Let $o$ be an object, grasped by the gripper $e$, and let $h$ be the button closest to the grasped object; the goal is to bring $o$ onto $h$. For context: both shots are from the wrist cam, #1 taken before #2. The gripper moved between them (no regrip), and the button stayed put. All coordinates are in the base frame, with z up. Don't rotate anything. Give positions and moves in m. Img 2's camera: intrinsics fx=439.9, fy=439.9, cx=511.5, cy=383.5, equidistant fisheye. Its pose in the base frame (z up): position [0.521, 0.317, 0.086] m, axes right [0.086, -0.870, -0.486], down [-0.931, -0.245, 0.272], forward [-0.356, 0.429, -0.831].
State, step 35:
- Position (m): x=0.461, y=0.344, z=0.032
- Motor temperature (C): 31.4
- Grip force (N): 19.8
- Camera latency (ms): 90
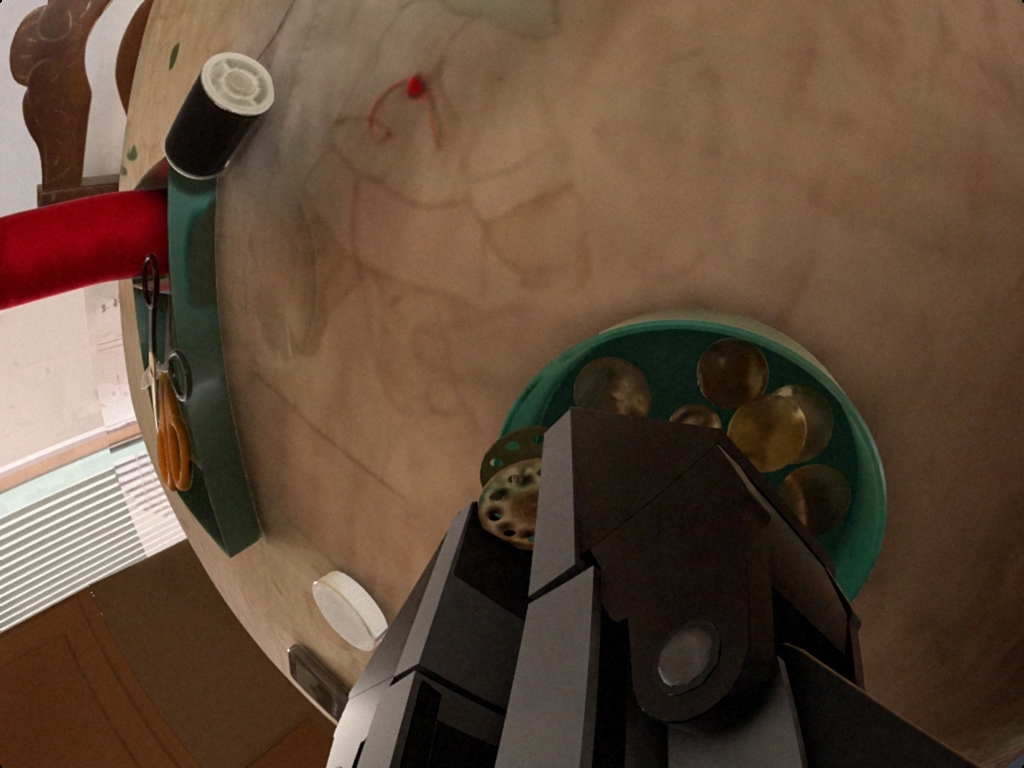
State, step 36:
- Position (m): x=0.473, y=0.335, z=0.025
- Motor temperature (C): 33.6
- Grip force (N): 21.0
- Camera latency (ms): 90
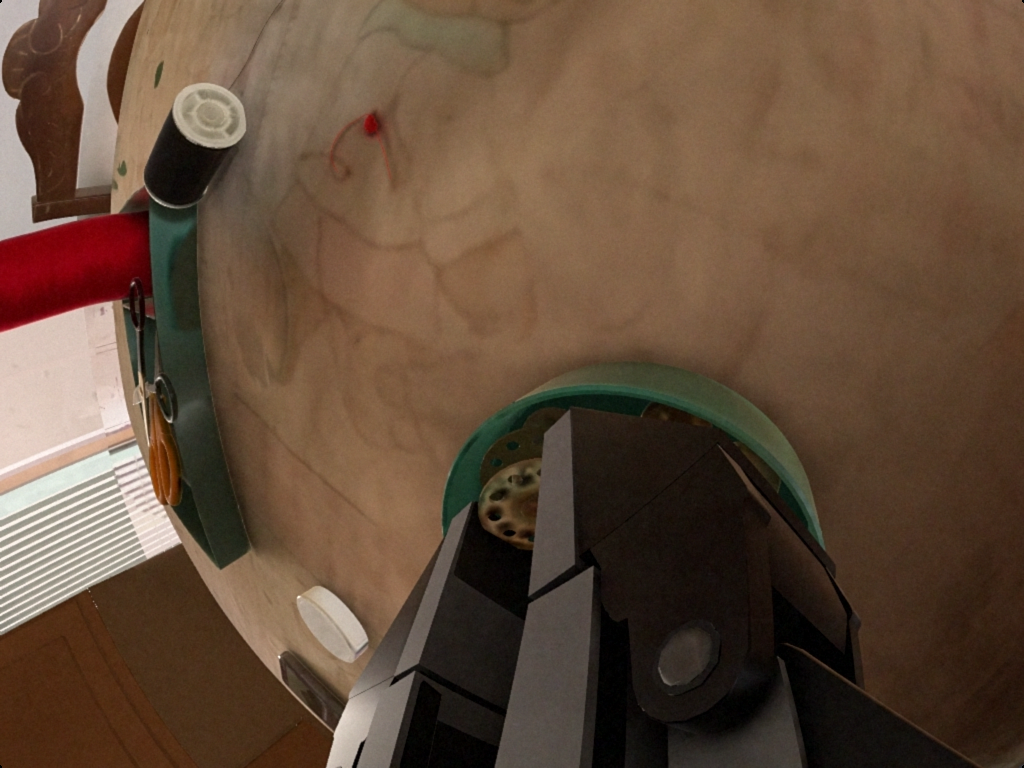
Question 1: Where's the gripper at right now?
x=0.473, y=0.335, z=0.025
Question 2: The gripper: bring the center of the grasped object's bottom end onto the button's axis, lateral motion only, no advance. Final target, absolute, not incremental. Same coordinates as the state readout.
x=0.471, y=0.337, z=0.025
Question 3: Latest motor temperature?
33.6 C
